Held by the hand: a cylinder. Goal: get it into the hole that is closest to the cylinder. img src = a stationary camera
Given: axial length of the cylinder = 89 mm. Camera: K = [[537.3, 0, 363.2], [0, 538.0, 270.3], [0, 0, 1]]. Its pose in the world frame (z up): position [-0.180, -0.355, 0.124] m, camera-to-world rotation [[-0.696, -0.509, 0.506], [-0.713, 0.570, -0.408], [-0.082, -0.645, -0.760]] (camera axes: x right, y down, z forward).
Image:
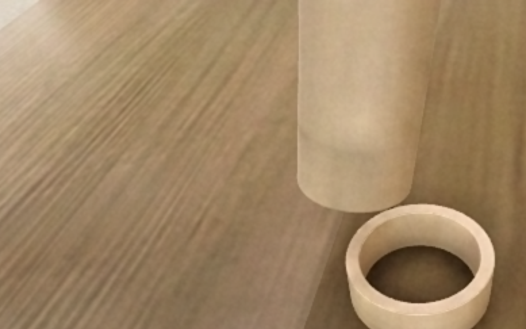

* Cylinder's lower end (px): (354, 182)
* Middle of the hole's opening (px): (419, 254)
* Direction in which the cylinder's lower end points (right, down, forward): [-0.07, 0.75, 0.66]
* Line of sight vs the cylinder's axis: 58.2°
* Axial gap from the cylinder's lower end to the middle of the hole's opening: 18.4 mm
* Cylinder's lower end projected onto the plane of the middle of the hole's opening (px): (360, 231)
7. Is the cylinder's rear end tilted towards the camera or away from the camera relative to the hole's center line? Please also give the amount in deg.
8.4° away
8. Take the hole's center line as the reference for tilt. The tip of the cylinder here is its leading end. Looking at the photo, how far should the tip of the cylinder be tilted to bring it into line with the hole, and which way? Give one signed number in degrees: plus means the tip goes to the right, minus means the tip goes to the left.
8.9°
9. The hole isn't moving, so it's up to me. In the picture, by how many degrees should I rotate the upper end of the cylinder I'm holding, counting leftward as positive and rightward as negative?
8.9°
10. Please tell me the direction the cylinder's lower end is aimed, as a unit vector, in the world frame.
[0.00, 0.21, -0.98]
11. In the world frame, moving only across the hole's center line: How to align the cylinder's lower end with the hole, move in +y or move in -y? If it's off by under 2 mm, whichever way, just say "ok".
-y
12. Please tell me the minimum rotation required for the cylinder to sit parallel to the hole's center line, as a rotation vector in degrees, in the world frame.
[-12, 0, 0]
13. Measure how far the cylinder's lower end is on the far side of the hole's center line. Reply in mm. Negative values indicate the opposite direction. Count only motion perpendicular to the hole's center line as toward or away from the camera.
+10.5
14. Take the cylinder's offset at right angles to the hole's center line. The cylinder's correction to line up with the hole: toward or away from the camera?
Toward
